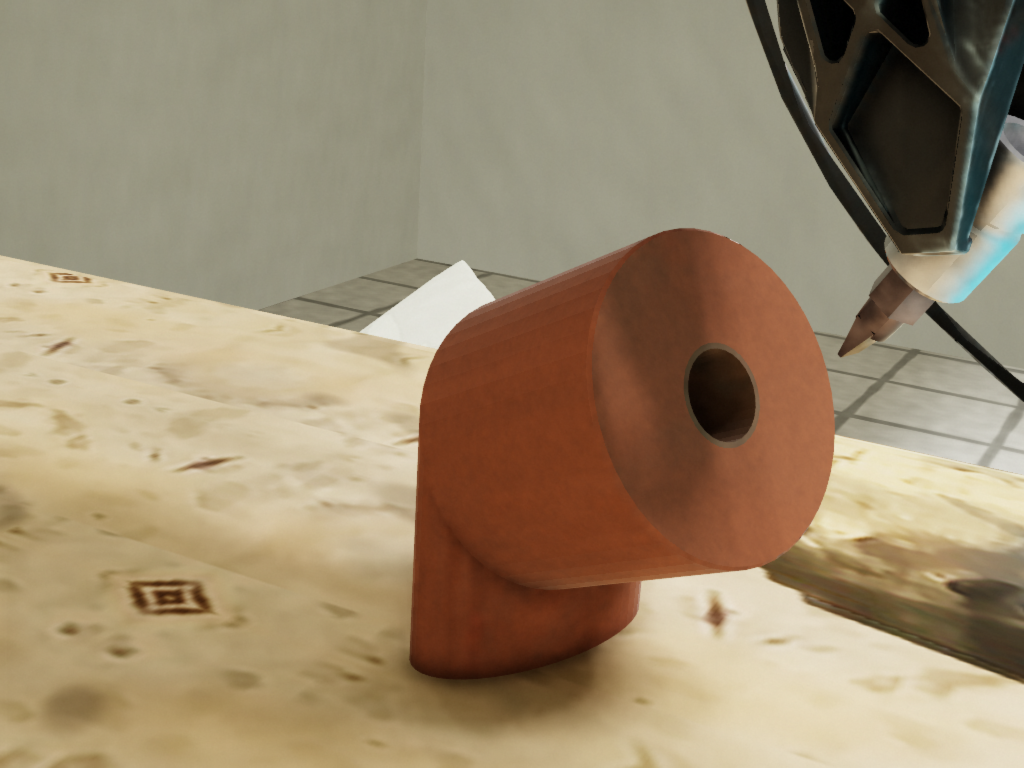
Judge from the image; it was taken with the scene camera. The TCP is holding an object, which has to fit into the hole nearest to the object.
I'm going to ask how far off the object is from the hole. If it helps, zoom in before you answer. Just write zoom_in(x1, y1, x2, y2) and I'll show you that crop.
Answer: zoom_in(444, 0, 1024, 580)
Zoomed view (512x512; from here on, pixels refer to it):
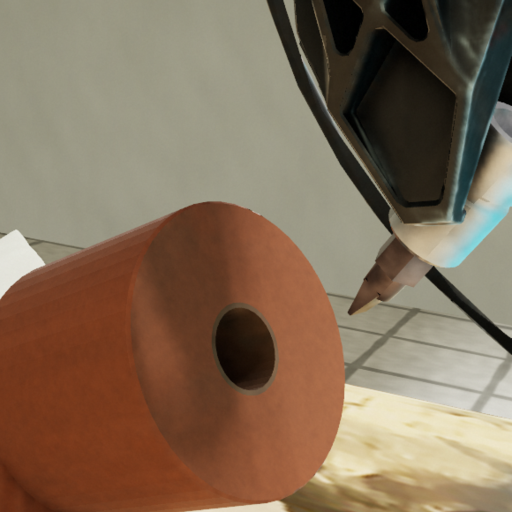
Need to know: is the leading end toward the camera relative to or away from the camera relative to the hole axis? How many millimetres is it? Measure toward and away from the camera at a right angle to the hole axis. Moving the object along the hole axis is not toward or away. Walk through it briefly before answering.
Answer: Leading end at (356, 312), hole at (245, 348)
Gap along the axis ≈ 23.6 mm
Pushed straight in, it lands at (239, 342)
Its miss has a component of 4.8 px toward the camera
Scale that way ≈ 4.23 px/mm
Offset = 4.8 / 4.23 = 1.1 mm
So: Toward, 1.1 mm
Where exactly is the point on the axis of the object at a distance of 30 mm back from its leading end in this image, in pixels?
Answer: (493, 159)
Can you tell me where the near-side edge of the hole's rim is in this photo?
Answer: (217, 356)
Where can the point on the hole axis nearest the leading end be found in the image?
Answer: (363, 318)
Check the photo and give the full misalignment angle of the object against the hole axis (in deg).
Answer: 29°
